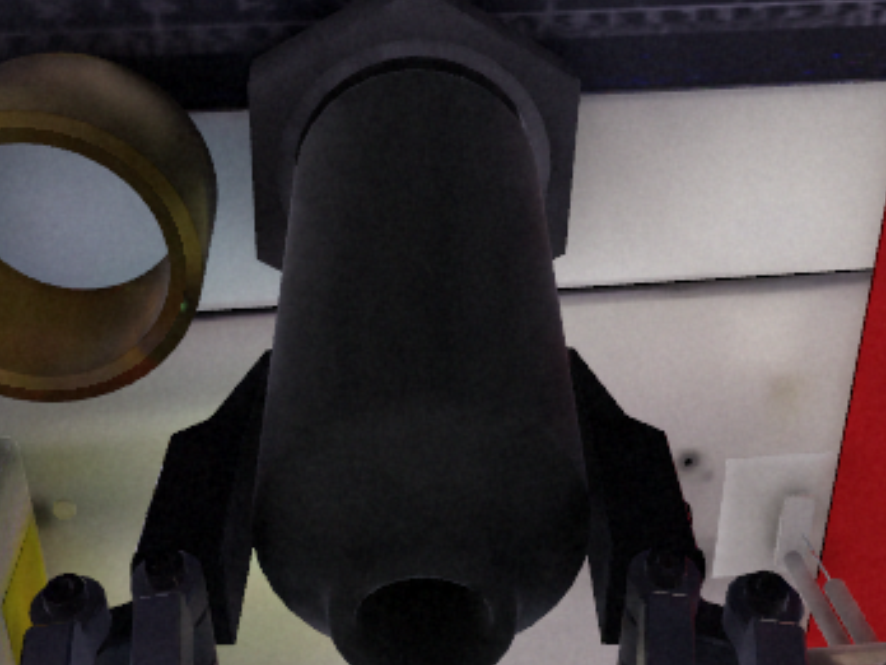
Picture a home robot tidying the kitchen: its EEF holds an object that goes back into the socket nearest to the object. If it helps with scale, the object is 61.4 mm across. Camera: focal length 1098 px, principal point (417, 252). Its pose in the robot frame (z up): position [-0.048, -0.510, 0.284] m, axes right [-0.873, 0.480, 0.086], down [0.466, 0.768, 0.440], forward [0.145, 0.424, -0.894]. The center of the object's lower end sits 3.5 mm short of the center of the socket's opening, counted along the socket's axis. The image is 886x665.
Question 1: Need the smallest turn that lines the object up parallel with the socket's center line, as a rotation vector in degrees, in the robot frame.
[1, -6, 0]
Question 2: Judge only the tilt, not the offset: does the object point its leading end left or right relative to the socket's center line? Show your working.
Leading end at (416, 180)
50 mm back along its center line: (418, 282)
If it were straight, that would be at (436, 269)
The difference has a component of 20.7 px left
At about 4.62 px/mm, that's 20.7 / 4.62 = 4.5 mm
Its tail end leans asin(4.5 / 50) = 5° that way, so its leading end points right
Answer: Right
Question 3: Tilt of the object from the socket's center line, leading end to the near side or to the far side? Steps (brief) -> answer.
Leading end at (416, 180)
50 mm back along its center line: (418, 282)
If it were straight, that would be at (436, 269)
The difference has a component of 9.8 px to the far side
At about 4.08 px/mm, that's 9.8 / 4.08 = 2.4 mm
Its tail end leans asin(2.4 / 50) = 3° that way, so its leading end points to the near side
Answer: Near side
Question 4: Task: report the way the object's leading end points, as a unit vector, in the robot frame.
[-0.10, -0.02, -0.99]
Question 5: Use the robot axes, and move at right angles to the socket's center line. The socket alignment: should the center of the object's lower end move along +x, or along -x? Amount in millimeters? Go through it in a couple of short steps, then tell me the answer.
Move right ≈ -0.1 mm, along [-0.96, 0.30, 0.00]
Move to the far side ≈ -0.5 mm, along [0.30, 0.96, 0.00]
x: -0.1 × -0.96 + -0.5 × 0.3 = -0.1 mm
Answer: 0.1 mm -x
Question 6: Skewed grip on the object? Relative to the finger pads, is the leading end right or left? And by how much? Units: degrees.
1° left
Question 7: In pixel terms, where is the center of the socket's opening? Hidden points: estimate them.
(414, 174)
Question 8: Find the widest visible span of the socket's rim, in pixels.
241
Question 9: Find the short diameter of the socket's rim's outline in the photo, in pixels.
222
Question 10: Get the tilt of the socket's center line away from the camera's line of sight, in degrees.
23
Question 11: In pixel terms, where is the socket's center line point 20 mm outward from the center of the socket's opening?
(421, 205)
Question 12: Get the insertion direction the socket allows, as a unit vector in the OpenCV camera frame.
[-0.09, -0.44, 0.89]
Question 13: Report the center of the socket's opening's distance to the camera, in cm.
28.5 cm
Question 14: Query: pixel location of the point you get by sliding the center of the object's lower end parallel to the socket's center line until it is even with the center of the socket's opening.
(415, 175)
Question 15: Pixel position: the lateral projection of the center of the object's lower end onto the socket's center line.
(416, 179)
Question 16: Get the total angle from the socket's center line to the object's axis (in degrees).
6
